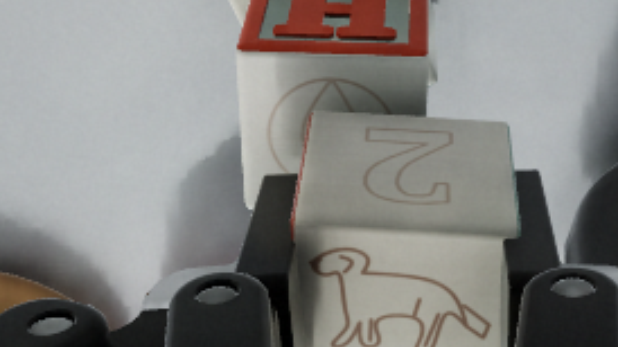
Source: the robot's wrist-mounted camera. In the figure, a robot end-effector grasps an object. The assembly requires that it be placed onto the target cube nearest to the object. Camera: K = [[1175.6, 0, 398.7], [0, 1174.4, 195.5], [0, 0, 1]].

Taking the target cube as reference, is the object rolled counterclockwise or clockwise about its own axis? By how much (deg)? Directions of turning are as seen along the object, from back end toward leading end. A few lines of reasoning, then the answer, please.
Across its leading end, its midline runs from [307, 188] to [500, 198]
Matched to the target cube, that would run from [307, 190] to [500, 196]
So it's rolled about 2° clockwise
So: clockwise, 2 degrees
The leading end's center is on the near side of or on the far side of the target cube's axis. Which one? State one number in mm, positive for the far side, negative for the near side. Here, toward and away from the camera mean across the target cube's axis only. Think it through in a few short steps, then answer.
Leading end at [404, 193], target cube at [332, 137]
Gap along the axis ≈ 3.8 mm
Pushed straight on, it lands at [404, 180]
Its miss has a component of 38.0 px to the far side
Scale that way ≈ 5.22 px/mm
Offset = 38.0 / 5.22 = 7.3 mm
So: 7.3
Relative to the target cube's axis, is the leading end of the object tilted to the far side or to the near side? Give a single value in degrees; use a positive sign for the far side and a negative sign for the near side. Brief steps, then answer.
Leading end at [404, 193]
30 mm back along its center line: [401, 310]
If it were straight, that would be at [401, 314]
The difference has a component of 4.3 px to the near side
At about 5.52 px/mm, that's 4.3 / 5.52 = 0.8 mm
Its back end leans asin(0.8 / 30) = 2° that way, so its leading end points to the far side
So: 2
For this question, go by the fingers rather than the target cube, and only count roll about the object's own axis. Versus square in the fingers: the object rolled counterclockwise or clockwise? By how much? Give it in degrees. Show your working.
Across its leading end, its midline runs from [307, 188] to [500, 198]
Square in the fingers, that would run from [308, 195] to [501, 191]
So it's rolled about 5° clockwise
So: clockwise, 5 degrees
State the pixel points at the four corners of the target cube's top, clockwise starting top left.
[233, 47], [429, 53], [422, 218], [243, 213]
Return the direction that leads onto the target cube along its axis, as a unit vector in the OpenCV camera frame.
[0.02, -0.57, 0.82]
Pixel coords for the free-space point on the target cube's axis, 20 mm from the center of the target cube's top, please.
[323, 209]
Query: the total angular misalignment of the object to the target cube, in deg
2 degrees
